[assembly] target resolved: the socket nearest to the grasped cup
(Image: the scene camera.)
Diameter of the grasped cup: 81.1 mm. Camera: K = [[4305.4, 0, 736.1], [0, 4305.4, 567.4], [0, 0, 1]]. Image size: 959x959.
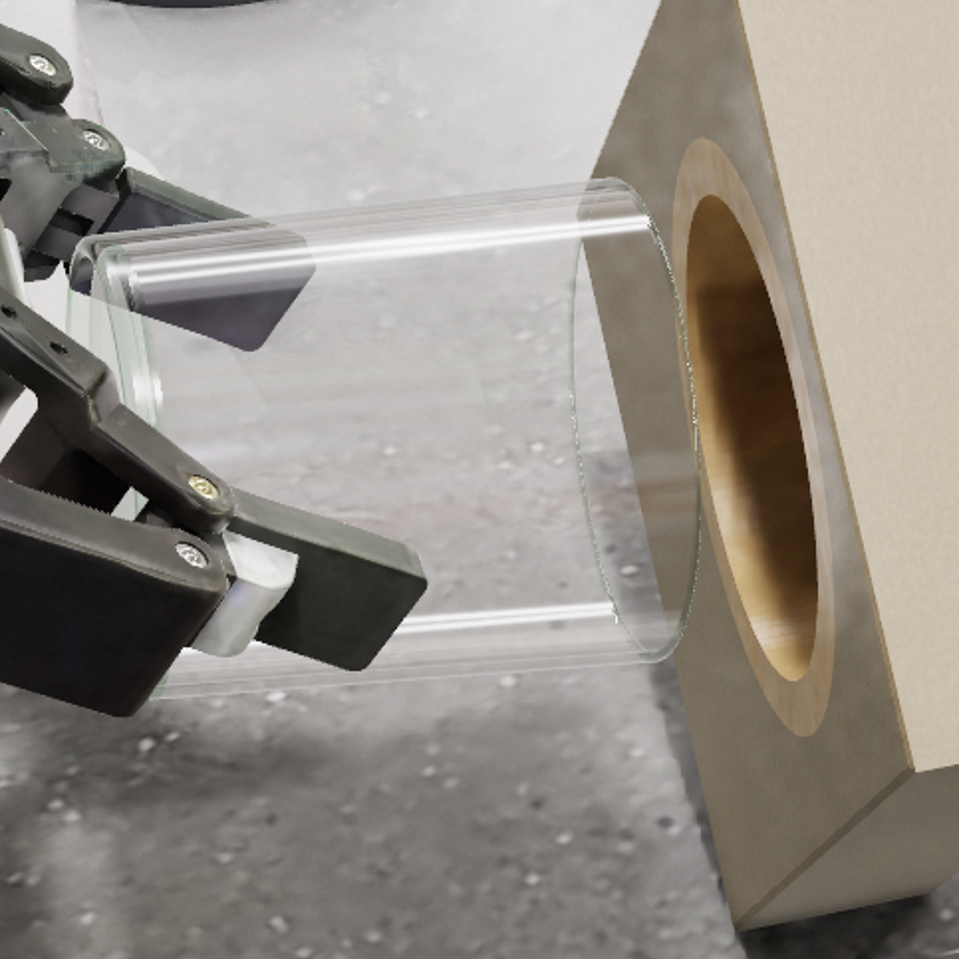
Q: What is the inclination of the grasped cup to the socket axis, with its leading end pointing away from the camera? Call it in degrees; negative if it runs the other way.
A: 4
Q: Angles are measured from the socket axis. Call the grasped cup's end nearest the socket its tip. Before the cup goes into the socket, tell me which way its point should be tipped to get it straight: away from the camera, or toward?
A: Toward
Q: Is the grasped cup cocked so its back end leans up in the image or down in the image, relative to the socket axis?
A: up
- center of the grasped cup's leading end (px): [638, 419]
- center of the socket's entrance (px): [749, 439]
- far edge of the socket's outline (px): [702, 446]
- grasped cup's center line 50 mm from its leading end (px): [344, 447]
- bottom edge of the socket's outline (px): [792, 681]
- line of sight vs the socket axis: 78°
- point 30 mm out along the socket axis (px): [575, 470]
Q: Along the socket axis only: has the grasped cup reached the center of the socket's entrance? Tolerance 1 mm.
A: no
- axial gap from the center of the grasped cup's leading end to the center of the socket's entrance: 18.1 mm
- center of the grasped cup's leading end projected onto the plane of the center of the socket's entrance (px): [742, 401]
